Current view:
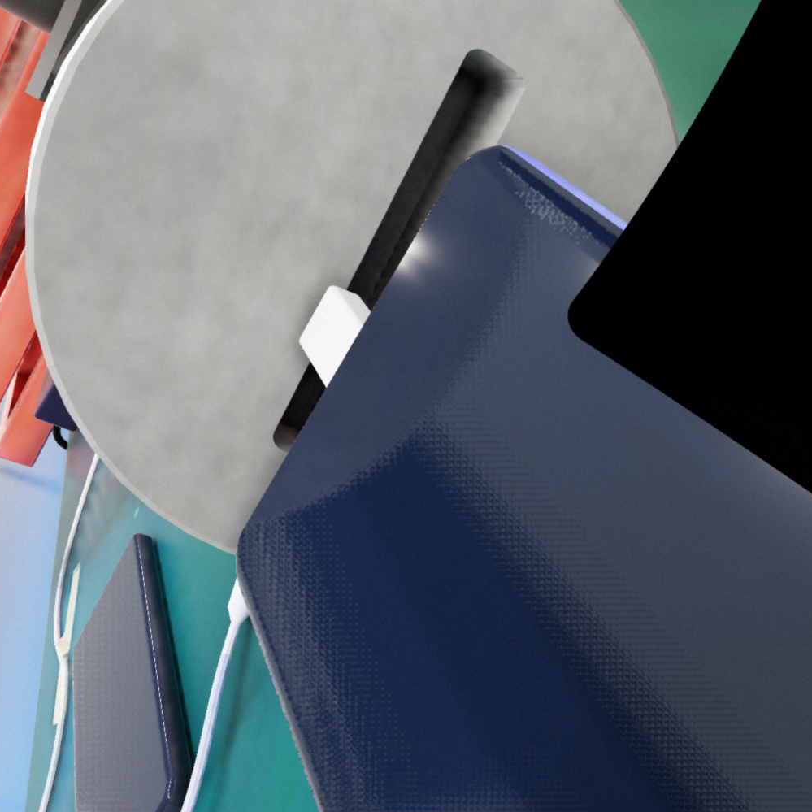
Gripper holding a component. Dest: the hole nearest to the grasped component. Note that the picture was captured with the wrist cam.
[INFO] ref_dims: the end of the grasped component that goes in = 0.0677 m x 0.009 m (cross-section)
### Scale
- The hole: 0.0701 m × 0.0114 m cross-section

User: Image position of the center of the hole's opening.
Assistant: [396, 265]
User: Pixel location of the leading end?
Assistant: [327, 317]
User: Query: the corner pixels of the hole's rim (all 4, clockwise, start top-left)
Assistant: [472, 41], [529, 81], [327, 468], [267, 445]
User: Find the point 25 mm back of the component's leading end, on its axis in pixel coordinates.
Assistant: [384, 402]
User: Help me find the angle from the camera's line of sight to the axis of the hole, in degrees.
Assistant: 23.0 degrees
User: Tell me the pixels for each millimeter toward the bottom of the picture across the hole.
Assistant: 6.2
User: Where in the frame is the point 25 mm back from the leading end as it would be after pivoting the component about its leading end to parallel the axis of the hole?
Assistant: [380, 361]
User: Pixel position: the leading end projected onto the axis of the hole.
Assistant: [399, 267]
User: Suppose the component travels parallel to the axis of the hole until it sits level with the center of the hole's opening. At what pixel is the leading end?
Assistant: [325, 315]
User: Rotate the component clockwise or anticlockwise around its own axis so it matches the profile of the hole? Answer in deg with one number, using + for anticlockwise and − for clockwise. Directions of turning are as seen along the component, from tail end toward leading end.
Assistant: -2.4
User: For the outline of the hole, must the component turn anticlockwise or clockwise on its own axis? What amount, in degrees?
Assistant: clockwise, 2.4 degrees
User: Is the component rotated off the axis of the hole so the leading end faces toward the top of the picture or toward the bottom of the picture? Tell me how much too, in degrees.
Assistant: up, 14.2 degrees
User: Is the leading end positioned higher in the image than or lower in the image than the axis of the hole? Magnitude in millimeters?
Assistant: lower, 7 mm
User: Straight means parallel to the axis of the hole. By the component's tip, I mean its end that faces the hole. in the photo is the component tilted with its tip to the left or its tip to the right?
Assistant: left
